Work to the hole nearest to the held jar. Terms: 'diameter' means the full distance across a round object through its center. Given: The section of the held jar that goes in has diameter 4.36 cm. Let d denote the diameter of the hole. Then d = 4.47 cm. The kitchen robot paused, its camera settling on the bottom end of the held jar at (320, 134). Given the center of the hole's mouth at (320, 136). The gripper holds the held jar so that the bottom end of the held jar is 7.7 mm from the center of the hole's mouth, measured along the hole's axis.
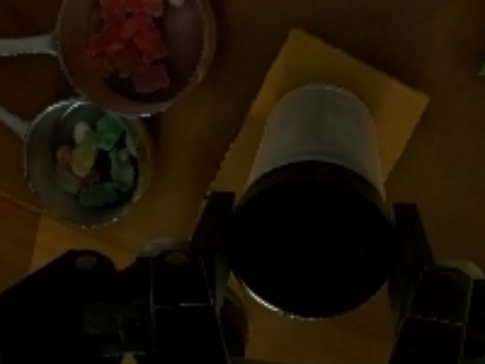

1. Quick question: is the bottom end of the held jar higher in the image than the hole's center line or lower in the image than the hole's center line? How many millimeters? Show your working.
Leading end at (320, 134), hole at (320, 136)
Gap along the axis ≈ 7.7 mm
Pushed straight in, it lands at (320, 130)
Its miss has a component of 5.8 px toward the top of the picture
Scale that way ≈ 2.38 px/mm
Offset = 5.8 / 2.38 = 2.4 mm
Answer: Higher, 2.4 mm
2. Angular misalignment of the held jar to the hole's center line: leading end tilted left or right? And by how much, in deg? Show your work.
Leading end at (320, 134)
50 mm back along its center line: (316, 189)
If it were straight, that would be at (317, 161)
The difference has a component of 1.5 px left
At about 3.12 px/mm, that's 1.5 / 3.12 = 0.5 mm
Its tail end leans asin(0.5 / 50) = 1° that way, so its leading end points right
Answer: Right, 1°
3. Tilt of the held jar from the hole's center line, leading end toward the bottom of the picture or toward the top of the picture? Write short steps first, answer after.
Leading end at (320, 134)
50 mm back along its center line: (316, 189)
If it were straight, that would be at (317, 161)
The difference has a component of 29.5 px toward the bottom of the picture
At about 3.02 px/mm, that's 29.5 / 3.02 = 9.8 mm
Its tail end leans asin(9.8 / 50) = 11° that way, so its leading end points toward the top of the picture
Answer: Up
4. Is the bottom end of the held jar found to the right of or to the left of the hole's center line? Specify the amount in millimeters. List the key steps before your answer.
Leading end at (320, 134), hole at (320, 136)
Gap along the axis ≈ 7.7 mm
Pushed straight in, it lands at (320, 130)
Its miss has a component of 0.2 px left
Scale that way ≈ 2.42 px/mm
Offset = 0.2 / 2.42 = 0.1 mm
Answer: Left, 0.1 mm
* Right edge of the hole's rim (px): (374, 136)
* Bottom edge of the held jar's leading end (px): (320, 182)
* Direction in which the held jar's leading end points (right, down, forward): [0.06, -0.25, 0.97]
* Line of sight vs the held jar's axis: 21°
